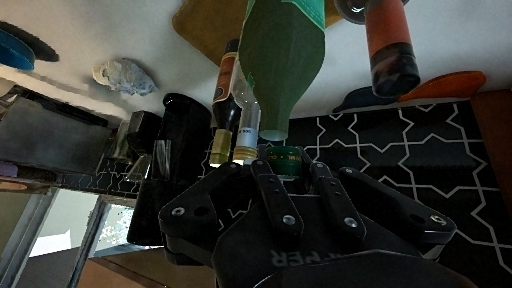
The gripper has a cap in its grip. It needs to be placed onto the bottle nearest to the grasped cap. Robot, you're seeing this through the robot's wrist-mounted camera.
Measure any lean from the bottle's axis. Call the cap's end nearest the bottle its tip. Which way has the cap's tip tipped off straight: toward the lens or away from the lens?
Toward the lens, by 4.3°.
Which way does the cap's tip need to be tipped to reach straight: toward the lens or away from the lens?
Away from the lens, by 4.3°.
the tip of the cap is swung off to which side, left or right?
left
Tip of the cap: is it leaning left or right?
Left.
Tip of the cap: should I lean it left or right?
Right.
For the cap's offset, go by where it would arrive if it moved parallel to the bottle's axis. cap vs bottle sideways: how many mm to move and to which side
9.1 mm, left
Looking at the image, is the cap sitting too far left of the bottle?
No
